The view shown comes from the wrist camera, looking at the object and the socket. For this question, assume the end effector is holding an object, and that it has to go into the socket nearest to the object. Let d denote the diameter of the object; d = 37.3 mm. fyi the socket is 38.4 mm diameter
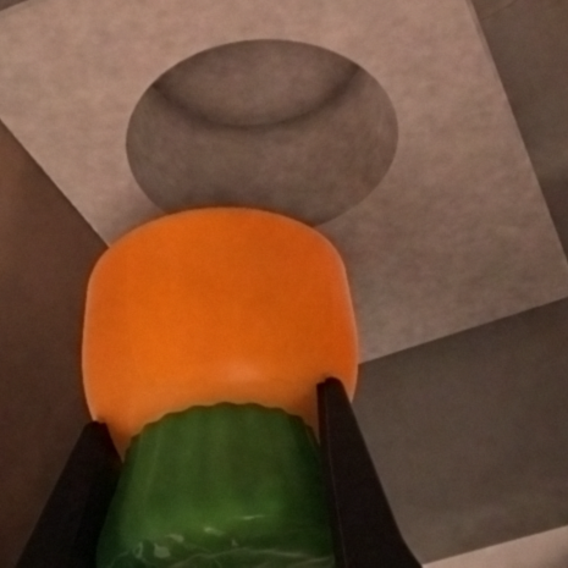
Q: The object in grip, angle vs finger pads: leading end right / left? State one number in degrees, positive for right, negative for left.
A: -1
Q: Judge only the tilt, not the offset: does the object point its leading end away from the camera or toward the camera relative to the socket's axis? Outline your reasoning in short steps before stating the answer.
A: If it were straight, the object would be seen about 51° from end-on
It's seen about 55° from end-on
Its rear end leans 55 - 51 = 4° away from the camera, so its leading end points toward the camera
Answer: toward
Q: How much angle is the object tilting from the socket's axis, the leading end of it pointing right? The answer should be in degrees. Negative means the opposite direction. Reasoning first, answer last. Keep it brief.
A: Leading end at [218, 286]
30 mm back along its center line: [231, 487]
If it were straight, that would be at [226, 480]
The difference has a component of 4.3 px right
At about 8.19 px/mm, that's 4.3 / 8.19 = 0.5 mm
Its rear end leans asin(0.5 / 30) = 1° that way, so its leading end points left
Answer: -1
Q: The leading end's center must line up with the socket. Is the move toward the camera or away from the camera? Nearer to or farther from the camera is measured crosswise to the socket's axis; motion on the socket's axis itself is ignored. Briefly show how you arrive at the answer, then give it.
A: Leading end at [218, 286], socket at [263, 146]
Gap along the axis ≈ 10.1 mm
Pushed straight in, it lands at [215, 233]
Its miss has a component of 83.1 px away from the camera
Scale that way ≈ 4.76 px/mm
Offset = 83.1 / 4.76 = 17.5 mm
Answer: toward
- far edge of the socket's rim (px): [267, 237]
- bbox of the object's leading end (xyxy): [87, 204, 344, 354]
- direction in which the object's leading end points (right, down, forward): [-0.12, -0.70, 0.70]
